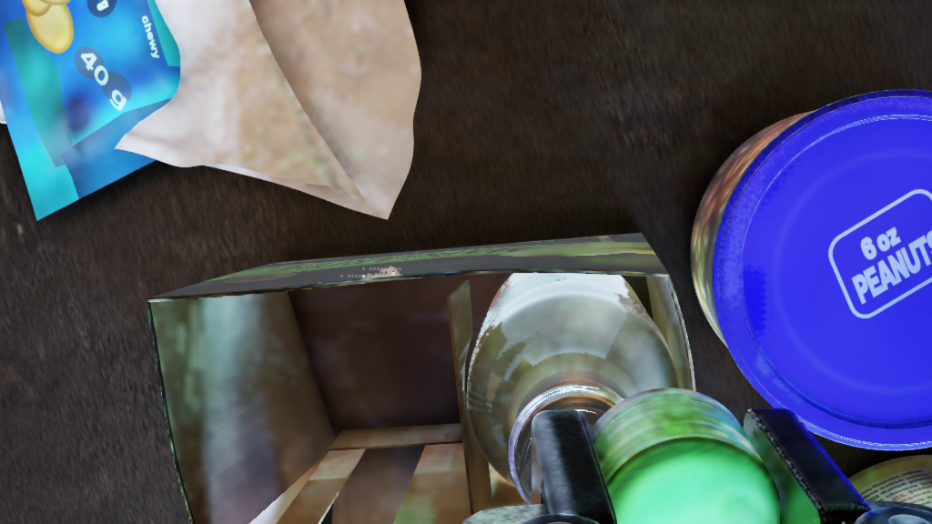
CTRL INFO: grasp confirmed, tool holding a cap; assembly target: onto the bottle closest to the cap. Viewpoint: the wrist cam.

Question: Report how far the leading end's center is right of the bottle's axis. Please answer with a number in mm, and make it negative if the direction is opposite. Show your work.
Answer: Leading end at (664, 467), bottle at (582, 485)
Gap along the axis ≈ 14.1 mm
Pushed straight on, it lands at (655, 443)
Its miss has a component of 80.5 px right
Scale that way ≈ 6.22 px/mm
Offset = 80.5 / 6.22 = 12.9 mm
Answer: +12.9
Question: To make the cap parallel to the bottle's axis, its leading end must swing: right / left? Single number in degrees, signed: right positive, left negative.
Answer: +2
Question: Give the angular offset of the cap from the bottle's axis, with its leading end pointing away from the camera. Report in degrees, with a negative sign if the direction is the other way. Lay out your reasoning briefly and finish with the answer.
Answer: If it were straight, the cap would be seen about 17° from end-on
It's seen about 27° from end-on
Its back end leans 27 - 17 = 10° away from the camera, so its leading end points toward the camera
Answer: -10
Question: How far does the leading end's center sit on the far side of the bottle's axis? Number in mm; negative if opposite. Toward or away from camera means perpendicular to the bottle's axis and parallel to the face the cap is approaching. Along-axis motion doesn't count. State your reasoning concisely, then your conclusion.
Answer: Leading end at (664, 467), bottle at (582, 485)
Gap along the axis ≈ 14.1 mm
Pushed straight on, it lands at (655, 443)
Its miss has a component of 25.8 px toward the camera
Scale that way ≈ 6.07 px/mm
Offset = 25.8 / 6.07 = 4.3 mm
Answer: -4.3
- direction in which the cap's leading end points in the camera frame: [-0.01, -0.26, 0.97]
